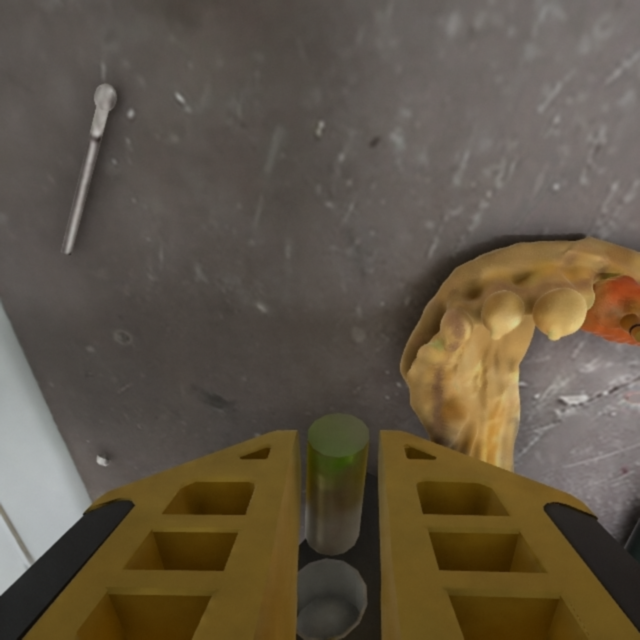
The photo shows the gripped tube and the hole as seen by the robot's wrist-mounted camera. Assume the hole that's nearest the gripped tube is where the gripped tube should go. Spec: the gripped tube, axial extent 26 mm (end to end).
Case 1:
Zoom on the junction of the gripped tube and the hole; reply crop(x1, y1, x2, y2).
crop(200, 340, 500, 640)
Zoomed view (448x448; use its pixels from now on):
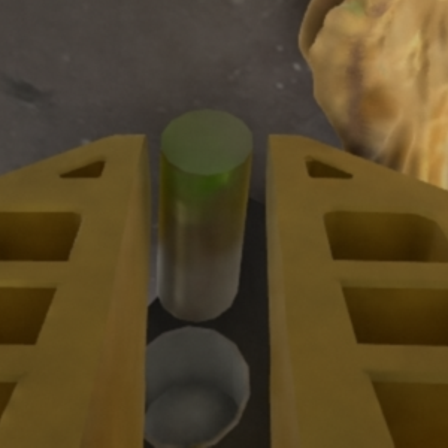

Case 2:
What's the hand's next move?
Tilt the gripped tube's rear end 5° left, pivoting on its leading end. Shift the gripped tube 0.25 cm left and 0.73 cm towards the camera. Then slide it straight in.
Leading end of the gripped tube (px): (197, 284)
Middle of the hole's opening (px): (187, 384)
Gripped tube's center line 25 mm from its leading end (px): (204, 149)
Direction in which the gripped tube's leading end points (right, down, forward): [-0.03, 0.87, 0.49]
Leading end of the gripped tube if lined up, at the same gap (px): (182, 332)
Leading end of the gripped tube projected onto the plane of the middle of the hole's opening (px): (200, 335)
